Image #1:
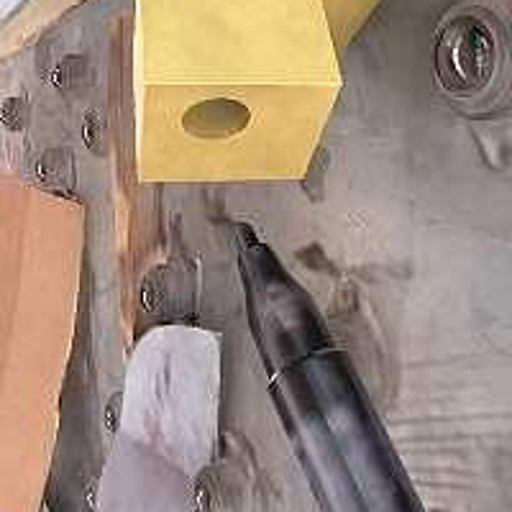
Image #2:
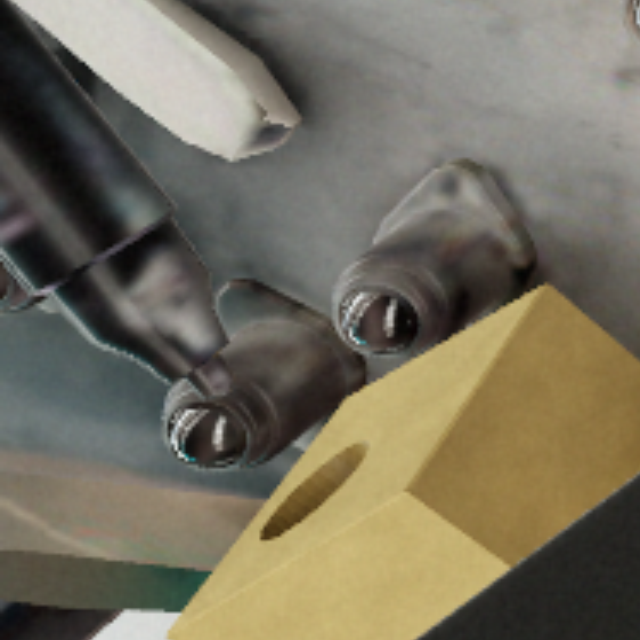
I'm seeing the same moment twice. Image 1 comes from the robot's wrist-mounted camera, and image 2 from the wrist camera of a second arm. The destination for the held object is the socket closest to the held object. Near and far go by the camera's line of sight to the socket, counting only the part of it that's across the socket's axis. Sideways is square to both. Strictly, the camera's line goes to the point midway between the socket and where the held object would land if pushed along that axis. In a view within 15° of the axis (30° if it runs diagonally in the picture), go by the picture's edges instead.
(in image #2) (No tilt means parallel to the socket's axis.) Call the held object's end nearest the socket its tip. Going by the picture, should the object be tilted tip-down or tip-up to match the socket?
tip-up

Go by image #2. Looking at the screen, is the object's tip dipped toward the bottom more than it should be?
Yes

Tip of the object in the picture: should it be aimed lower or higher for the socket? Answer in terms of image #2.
higher

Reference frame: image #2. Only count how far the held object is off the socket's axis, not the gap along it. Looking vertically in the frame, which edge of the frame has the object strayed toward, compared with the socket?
The top edge

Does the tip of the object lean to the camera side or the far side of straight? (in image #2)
It leans to the camera side, by 13°.

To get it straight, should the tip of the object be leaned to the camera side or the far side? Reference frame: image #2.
Lean it 13° to the far side.
